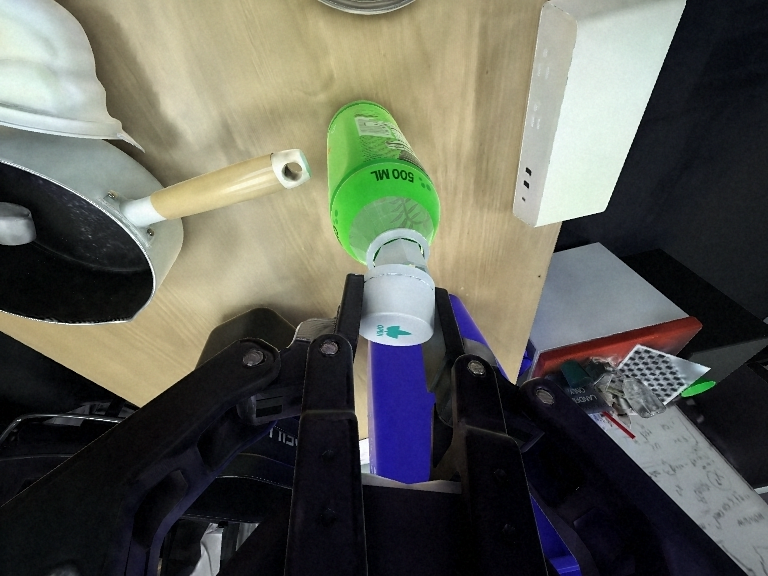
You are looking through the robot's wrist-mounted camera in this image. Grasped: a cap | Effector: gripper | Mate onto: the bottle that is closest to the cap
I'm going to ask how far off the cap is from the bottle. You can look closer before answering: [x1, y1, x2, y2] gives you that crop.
[280, 160, 470, 350]
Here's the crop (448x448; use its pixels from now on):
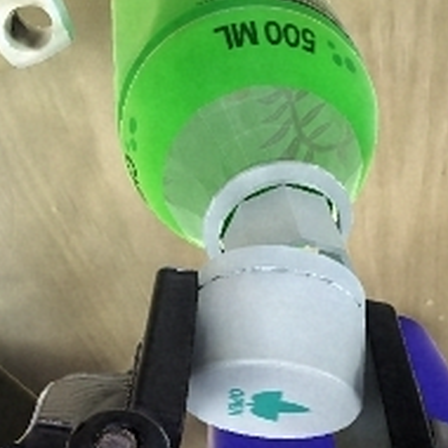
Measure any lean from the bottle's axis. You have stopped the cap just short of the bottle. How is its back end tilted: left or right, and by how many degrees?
Left, 17°
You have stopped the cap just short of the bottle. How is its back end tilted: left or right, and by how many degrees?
Left, 17°
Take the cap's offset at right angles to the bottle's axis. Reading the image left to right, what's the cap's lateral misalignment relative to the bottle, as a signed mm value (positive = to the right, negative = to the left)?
-3.4 mm
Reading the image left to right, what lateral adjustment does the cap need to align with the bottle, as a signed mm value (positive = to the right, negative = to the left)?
+3.4 mm
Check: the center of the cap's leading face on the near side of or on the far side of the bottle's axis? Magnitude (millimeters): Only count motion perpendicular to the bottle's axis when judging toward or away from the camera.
near side, 9.0 mm
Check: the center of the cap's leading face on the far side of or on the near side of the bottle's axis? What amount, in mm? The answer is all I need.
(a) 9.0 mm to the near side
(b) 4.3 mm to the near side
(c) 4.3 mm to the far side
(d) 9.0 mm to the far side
a
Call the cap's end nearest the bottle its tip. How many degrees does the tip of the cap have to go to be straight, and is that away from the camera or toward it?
12°, away from the camera
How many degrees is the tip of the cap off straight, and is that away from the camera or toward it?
12°, toward the camera
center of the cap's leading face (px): [278, 295]
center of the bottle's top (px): [295, 288]
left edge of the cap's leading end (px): [195, 297]
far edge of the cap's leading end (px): [295, 336]
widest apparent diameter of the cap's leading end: 172 px
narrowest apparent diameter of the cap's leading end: 91 px
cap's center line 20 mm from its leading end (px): [268, 401]
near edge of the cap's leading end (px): [256, 244]
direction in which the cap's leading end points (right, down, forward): [0.10, -0.85, 0.52]
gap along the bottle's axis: 9.7 mm
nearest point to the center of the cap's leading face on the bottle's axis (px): [306, 324]
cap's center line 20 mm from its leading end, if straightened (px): [301, 383]
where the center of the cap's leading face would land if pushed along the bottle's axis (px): [268, 259]
